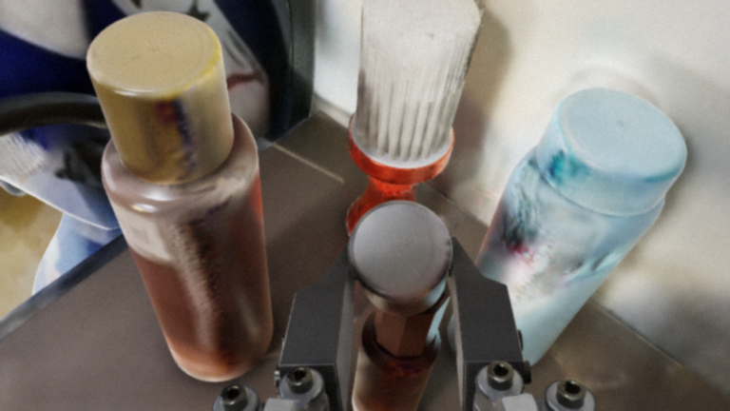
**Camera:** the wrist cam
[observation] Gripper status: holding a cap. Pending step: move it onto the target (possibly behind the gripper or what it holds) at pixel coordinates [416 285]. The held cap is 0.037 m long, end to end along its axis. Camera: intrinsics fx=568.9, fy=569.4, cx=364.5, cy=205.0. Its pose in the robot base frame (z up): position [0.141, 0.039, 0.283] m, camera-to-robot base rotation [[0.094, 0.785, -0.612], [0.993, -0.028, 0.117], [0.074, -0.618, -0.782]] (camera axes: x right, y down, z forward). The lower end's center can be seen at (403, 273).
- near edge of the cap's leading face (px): (393, 315)
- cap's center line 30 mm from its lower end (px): (398, 252)
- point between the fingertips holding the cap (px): (400, 240)
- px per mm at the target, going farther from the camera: 2.5
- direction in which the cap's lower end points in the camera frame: [0.10, 0.31, 0.95]
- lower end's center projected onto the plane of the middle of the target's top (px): (401, 282)
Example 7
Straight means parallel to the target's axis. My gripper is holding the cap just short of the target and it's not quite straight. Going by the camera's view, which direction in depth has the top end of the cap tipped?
Toward the camera
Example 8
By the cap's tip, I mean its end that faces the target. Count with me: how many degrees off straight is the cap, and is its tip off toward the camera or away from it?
22 degrees, away from the camera.
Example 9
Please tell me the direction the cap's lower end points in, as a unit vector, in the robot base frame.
[-0.33, 0.20, -0.92]
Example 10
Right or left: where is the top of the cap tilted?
left
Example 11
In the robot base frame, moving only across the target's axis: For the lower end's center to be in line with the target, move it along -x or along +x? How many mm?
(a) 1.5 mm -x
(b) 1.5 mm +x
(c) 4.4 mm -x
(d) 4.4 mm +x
b
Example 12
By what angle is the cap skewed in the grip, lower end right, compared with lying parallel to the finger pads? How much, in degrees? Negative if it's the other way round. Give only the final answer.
+1
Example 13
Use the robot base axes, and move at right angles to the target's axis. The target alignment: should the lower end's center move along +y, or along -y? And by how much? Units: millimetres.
+y, 5.2 mm
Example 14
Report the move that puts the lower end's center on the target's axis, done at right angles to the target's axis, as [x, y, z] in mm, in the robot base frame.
[1.5, 5.2, 0.0]
